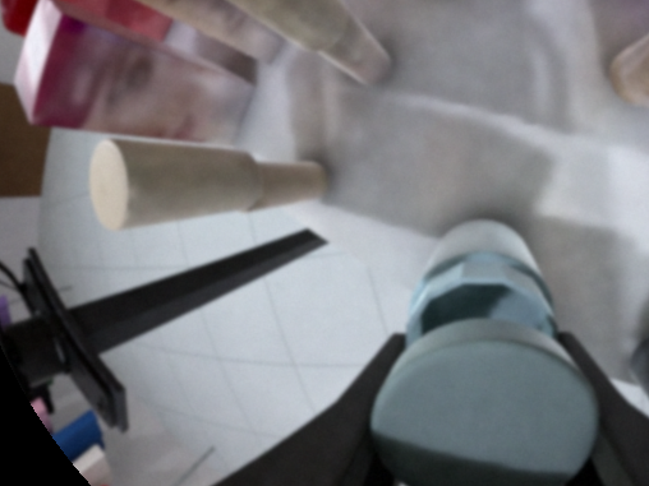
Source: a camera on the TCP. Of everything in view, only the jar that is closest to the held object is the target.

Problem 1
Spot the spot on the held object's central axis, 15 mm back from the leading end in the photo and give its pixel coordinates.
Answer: (486, 438)
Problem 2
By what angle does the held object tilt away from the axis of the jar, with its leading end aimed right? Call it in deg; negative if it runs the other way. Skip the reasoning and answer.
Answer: -1.7
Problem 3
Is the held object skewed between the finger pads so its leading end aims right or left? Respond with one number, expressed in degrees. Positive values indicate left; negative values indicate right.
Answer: 0.6
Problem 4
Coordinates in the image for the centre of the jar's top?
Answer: (481, 346)
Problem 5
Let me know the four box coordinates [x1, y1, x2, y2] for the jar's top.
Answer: [405, 277, 558, 402]
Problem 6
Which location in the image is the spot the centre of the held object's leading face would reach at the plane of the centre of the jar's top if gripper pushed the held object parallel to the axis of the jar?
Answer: (483, 379)
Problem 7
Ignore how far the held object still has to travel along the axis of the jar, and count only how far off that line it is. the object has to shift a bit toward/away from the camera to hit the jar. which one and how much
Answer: toward, 10 mm
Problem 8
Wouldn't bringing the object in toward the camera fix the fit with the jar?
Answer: Yes
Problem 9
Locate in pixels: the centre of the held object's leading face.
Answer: (483, 402)
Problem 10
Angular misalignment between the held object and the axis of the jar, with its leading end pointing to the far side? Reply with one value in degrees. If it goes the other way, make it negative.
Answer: 9.6
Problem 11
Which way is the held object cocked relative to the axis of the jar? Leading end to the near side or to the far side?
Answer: far side
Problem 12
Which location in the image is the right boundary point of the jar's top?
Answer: (558, 342)
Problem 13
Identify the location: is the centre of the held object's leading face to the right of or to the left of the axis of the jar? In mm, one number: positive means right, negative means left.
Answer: 1
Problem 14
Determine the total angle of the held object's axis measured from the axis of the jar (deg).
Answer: 9.8°
